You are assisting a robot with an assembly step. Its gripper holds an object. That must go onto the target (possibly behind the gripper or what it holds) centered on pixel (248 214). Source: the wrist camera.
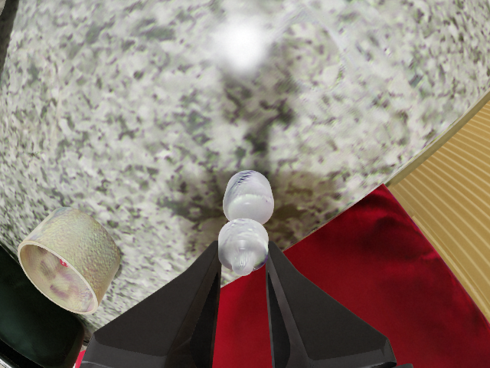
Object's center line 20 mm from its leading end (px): [242, 268]
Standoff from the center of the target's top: 21.9 mm

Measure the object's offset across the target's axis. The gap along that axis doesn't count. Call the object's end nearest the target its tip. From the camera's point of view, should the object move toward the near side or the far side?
Toward the far side.

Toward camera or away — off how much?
2.0 mm toward the camera.
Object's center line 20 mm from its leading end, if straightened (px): [242, 267]
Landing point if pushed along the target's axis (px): [244, 211]
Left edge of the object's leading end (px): [219, 236]
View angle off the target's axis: 33 degrees
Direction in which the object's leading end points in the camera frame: [0.01, -0.48, 0.88]
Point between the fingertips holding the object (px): [243, 250]
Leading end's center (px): [243, 237]
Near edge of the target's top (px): [248, 201]
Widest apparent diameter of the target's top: 31 px
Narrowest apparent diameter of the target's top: 26 px
